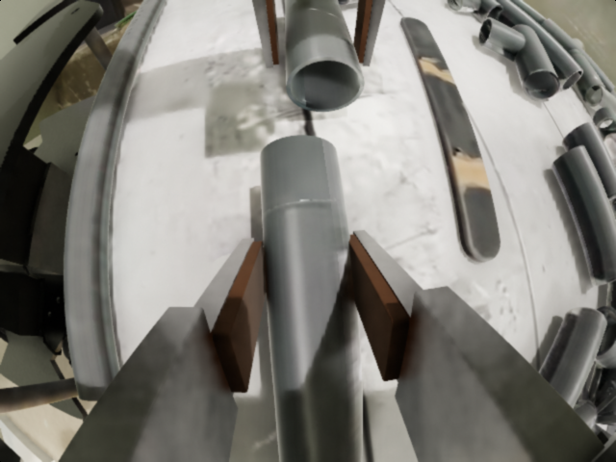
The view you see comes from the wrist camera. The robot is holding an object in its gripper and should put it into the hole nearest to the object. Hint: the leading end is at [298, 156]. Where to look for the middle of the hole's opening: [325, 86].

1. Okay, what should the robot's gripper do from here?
Shift the object 12.6 mm right and 1.1 mm to the far side. Then push it straight in.

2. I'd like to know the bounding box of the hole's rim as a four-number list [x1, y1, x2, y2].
[290, 59, 360, 108]

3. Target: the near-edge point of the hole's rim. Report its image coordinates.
[324, 59]

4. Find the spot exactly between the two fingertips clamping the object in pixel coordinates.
[305, 259]

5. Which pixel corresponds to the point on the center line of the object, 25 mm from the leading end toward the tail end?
[303, 225]

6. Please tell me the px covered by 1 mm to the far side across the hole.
1.6

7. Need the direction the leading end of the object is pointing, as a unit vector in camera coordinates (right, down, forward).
[-0.07, -0.97, 0.25]

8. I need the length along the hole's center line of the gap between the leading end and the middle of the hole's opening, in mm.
35.3

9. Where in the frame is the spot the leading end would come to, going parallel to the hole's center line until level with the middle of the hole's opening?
[295, 87]

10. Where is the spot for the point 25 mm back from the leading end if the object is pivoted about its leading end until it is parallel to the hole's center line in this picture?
[302, 225]

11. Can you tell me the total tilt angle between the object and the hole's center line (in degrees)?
0.9
